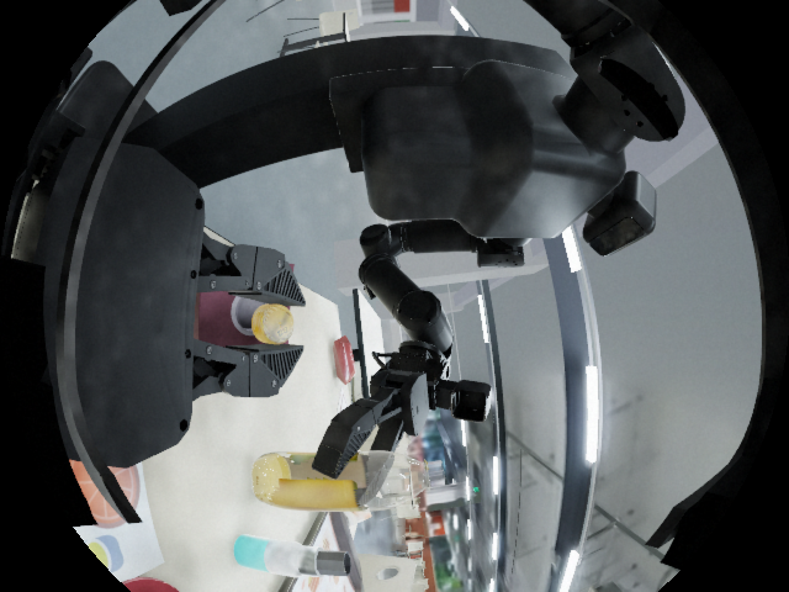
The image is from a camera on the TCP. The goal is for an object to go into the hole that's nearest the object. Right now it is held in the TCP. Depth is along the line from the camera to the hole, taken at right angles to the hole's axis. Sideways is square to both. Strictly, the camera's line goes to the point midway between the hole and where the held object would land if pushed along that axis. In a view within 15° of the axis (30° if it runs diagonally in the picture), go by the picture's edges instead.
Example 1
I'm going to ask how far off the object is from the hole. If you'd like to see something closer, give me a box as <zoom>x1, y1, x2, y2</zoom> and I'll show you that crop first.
<zoom>200, 240, 330, 370</zoom>
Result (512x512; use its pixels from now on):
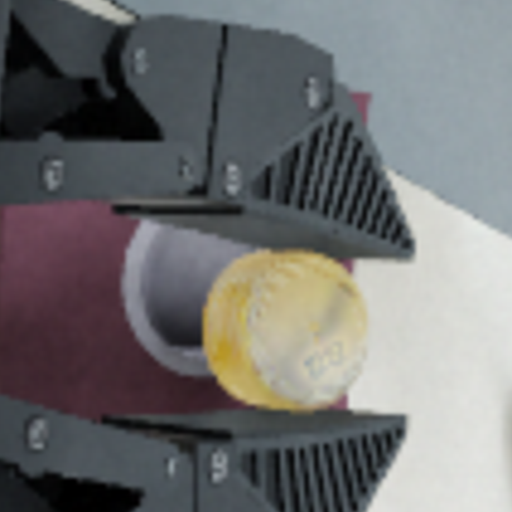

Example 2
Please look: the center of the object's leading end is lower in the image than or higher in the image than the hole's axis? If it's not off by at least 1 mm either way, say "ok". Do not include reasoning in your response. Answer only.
lower

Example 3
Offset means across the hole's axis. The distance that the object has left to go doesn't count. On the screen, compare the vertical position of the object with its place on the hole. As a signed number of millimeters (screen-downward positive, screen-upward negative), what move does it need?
-5 mm

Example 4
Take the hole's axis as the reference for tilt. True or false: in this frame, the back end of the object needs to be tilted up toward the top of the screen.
False

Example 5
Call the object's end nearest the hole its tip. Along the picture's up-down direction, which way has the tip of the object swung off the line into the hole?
Downward

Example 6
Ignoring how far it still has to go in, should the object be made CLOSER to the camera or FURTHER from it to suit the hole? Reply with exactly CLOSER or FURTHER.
CLOSER

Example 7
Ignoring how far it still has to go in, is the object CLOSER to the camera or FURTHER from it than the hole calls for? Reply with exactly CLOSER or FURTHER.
FURTHER

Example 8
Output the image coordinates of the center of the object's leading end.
[266, 328]

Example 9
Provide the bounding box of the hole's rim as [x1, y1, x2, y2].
[140, 199, 280, 358]

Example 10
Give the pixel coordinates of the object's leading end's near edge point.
[204, 303]

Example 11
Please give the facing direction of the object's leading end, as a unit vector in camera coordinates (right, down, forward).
[-0.85, 0.04, 0.53]

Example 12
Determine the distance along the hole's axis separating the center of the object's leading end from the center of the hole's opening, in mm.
14 mm

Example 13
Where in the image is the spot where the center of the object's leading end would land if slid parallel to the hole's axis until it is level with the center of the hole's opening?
[237, 315]
